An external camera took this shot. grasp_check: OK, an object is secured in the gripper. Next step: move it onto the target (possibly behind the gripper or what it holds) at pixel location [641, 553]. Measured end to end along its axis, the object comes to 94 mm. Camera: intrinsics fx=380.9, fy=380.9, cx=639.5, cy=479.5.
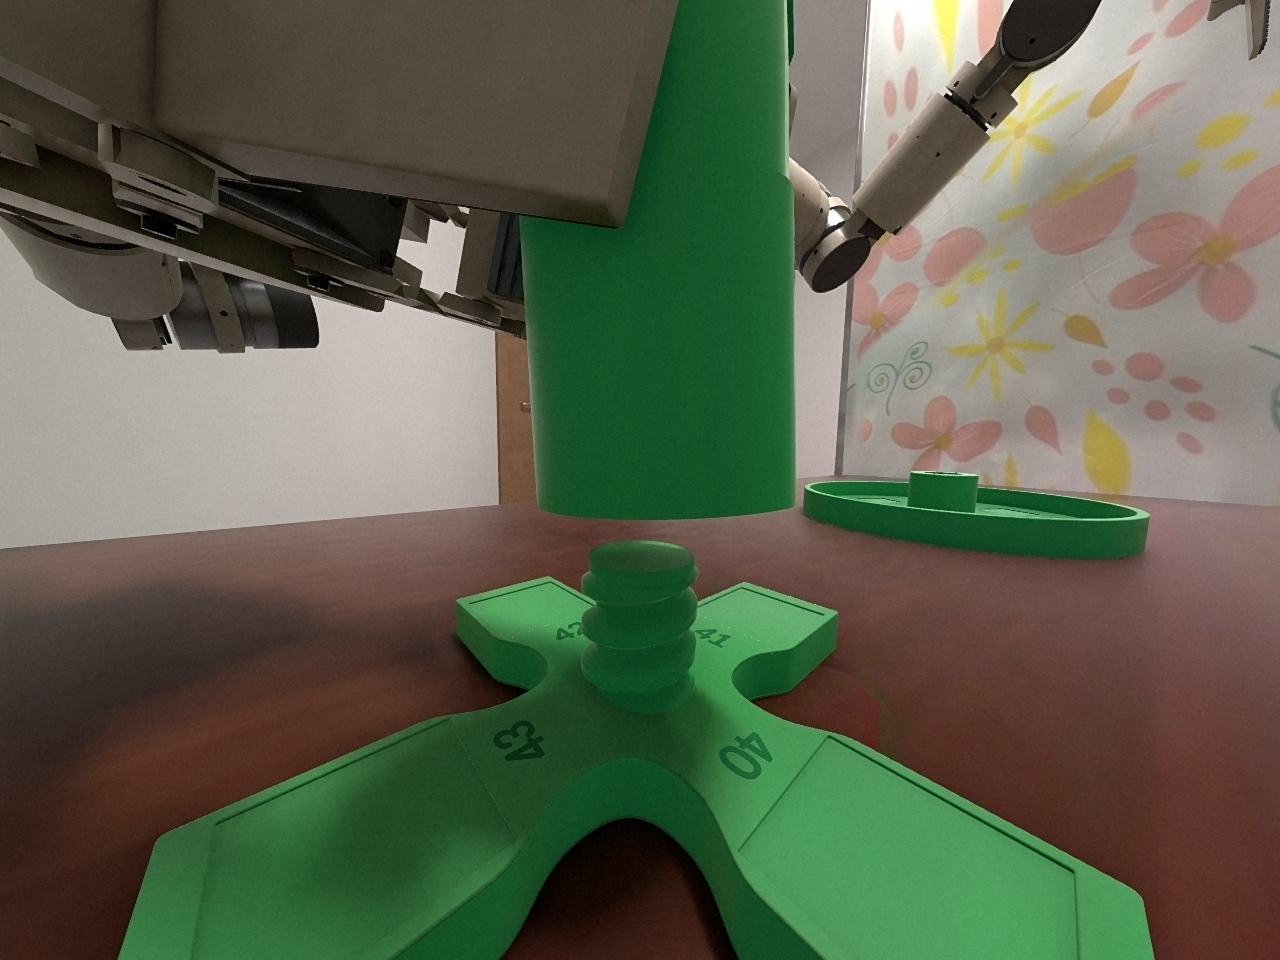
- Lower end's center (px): x=670, y=495
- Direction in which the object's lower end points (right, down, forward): [0.04, 1.00, 0.08]
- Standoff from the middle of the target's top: 14.1 mm
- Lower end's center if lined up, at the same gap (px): x=642, y=484
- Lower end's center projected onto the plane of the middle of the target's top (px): x=668, y=579
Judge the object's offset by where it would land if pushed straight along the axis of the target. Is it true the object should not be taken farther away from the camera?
No
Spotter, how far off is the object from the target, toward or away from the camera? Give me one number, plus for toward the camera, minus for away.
+14.0 mm
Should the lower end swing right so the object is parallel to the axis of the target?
No
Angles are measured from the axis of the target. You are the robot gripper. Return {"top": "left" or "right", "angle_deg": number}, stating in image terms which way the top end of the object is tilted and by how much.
{"top": "left", "angle_deg": 3.2}
